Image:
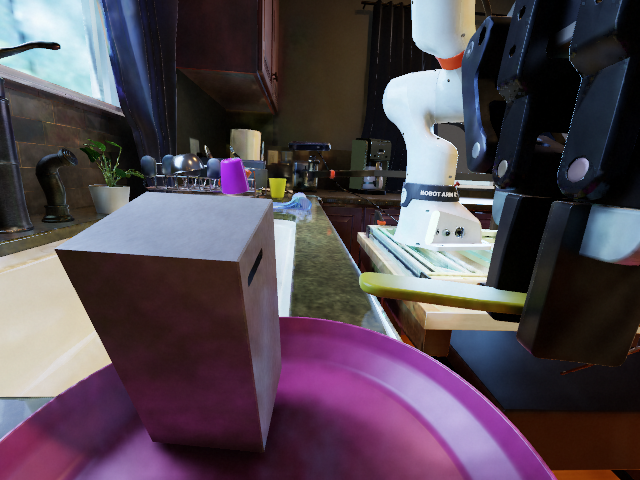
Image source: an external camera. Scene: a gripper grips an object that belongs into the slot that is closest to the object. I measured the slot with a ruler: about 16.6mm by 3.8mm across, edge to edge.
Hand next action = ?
Swing the object's tail end 3° up in the image, pivoting on its leading end. Twist it 21° counterclockwise, as seen from its tail end. Shift the object 2 mm up in the image and 4 mm away from the camera. Then push it straight in.
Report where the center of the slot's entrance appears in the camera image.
(255, 266)
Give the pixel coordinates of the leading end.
(359, 281)
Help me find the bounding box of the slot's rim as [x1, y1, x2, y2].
[247, 246, 262, 288]
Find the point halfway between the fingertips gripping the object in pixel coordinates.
(538, 333)
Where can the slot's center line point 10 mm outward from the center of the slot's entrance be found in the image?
(288, 268)
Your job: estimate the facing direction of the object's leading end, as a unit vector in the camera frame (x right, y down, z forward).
[-0.99, -0.13, 0.02]
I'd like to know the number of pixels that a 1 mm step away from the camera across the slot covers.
0.9
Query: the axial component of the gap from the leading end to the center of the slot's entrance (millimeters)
31 mm
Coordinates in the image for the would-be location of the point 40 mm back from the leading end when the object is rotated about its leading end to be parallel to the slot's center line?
(505, 292)
